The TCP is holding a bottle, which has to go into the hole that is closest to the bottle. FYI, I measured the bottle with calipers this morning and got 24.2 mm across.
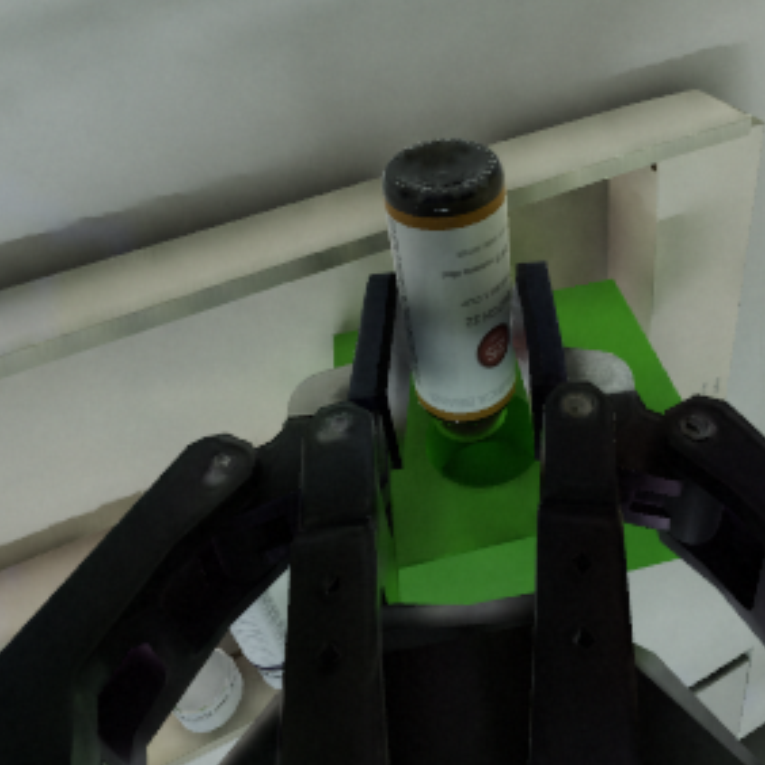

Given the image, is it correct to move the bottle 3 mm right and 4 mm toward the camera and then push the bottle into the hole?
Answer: Yes. It's already straight, so go ahead.
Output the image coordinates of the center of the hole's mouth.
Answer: [484, 435]
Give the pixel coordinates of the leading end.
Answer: [469, 411]
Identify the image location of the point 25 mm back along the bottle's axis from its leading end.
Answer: [461, 336]
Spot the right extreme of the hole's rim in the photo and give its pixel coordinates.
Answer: [542, 426]
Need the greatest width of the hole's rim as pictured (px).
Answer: 119
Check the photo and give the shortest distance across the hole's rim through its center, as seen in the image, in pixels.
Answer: 97
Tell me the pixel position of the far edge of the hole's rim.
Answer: [477, 390]
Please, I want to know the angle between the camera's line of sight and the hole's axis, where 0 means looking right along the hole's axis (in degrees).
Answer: 39
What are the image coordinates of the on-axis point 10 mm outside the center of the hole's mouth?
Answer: [480, 407]
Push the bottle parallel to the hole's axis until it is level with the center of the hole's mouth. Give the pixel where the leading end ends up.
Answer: [471, 422]
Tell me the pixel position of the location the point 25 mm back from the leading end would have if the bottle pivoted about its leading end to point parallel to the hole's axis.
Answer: [458, 337]
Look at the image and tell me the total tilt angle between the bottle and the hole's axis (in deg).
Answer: 1
